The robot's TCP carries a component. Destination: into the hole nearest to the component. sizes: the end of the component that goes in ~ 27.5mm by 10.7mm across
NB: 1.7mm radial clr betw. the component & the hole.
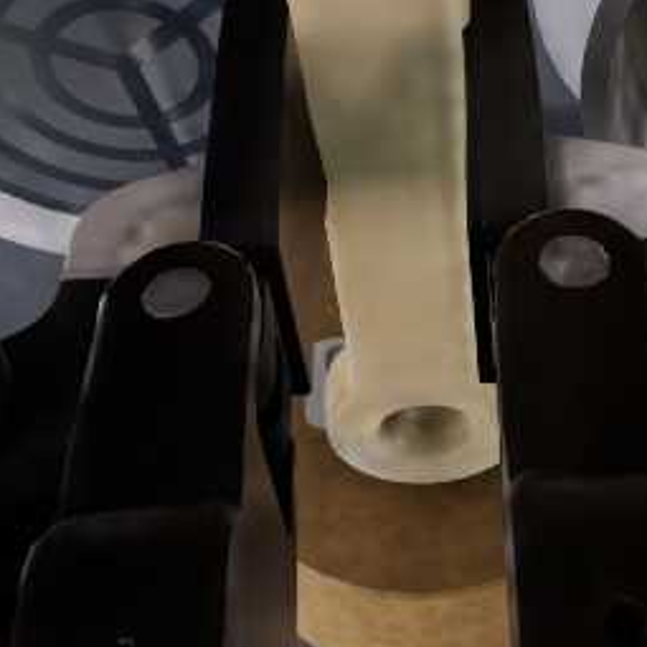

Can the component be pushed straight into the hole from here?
Not yet. Swing the component's tail end 3 degrees nearer to the camera, pivoting on its leading end. Shift the component 14.0 mm further from the camera. Then guide it straight in.
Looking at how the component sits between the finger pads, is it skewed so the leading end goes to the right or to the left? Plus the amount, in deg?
0 degrees
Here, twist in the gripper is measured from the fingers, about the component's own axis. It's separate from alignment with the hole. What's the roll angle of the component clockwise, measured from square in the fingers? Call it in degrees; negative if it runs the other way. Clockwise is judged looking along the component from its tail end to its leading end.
0
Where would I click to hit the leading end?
(429, 456)
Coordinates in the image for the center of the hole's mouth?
(421, 376)
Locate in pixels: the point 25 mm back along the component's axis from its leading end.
(419, 354)
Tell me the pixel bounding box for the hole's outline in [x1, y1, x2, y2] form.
[321, 335, 522, 420]
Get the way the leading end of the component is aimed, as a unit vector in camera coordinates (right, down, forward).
[0.07, 0.74, 0.67]
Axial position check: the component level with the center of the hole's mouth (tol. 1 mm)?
Yes
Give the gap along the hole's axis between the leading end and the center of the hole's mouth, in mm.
0.8
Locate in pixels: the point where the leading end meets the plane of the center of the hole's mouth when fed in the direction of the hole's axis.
(430, 459)
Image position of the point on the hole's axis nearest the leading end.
(421, 373)
